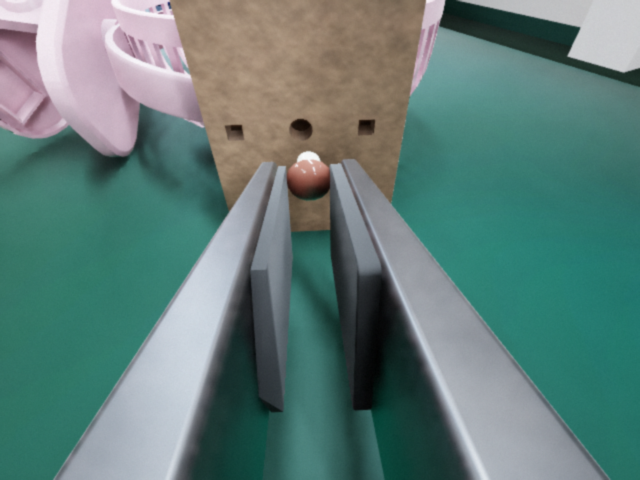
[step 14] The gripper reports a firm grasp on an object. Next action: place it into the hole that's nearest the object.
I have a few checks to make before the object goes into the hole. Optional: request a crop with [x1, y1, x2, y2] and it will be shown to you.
[240, 80, 360, 200]
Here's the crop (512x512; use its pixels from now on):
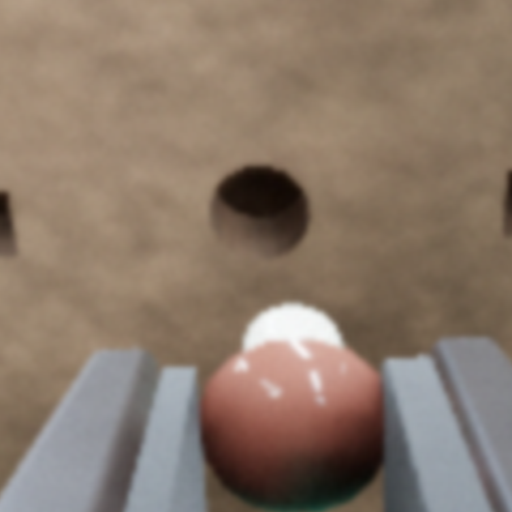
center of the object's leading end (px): x=292, y=350
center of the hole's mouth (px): x=259, y=214
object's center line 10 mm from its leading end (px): x=296, y=434
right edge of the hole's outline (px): x=310, y=213
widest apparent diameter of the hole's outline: 100 px
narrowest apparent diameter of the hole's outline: 93 px
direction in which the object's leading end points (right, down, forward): [-0.05, -0.70, 0.71]
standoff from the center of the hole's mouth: 20 mm
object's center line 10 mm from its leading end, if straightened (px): x=296, y=436
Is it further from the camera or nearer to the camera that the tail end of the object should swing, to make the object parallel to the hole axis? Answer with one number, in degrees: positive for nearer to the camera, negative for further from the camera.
-1
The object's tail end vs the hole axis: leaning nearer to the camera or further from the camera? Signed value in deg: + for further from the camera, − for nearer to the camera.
-1
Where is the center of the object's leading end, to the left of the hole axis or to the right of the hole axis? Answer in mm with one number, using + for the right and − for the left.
+2
